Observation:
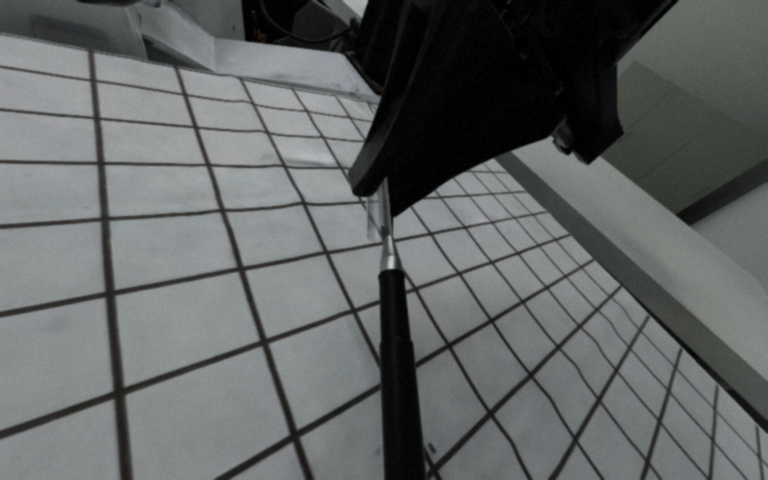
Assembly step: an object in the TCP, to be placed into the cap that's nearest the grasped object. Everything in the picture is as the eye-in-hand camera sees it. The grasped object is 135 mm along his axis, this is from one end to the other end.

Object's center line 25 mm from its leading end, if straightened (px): (393, 301)
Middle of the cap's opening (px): (379, 234)
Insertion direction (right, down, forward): [-0.05, -0.74, 0.67]
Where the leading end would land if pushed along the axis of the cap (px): (387, 224)
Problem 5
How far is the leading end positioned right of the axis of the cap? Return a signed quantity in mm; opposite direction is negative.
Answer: 3.4
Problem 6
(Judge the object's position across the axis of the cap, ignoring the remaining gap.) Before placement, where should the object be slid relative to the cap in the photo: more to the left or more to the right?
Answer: It should be slid more to the left.
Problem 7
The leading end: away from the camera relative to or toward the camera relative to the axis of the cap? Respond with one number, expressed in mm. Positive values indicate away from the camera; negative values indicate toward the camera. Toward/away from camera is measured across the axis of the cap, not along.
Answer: -5.2
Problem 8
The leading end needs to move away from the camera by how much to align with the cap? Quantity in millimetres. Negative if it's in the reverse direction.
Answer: 5.2
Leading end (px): (388, 238)
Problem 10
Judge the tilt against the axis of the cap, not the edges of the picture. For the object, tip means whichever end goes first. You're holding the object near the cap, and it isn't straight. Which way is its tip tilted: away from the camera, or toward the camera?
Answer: toward
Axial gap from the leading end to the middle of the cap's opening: 6.8 mm
